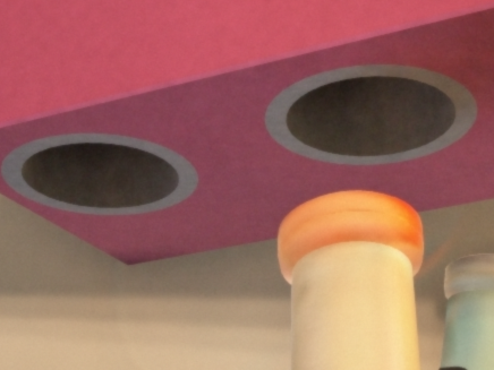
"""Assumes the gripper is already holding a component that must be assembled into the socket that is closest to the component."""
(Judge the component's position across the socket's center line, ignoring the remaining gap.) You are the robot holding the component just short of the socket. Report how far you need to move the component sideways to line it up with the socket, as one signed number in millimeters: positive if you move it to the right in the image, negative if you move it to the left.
+3 mm
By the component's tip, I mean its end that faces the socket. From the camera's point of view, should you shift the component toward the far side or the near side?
The far side
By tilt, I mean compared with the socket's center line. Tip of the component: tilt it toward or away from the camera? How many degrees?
Toward, 12°
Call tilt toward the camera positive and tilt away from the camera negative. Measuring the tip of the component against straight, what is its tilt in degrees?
-12°
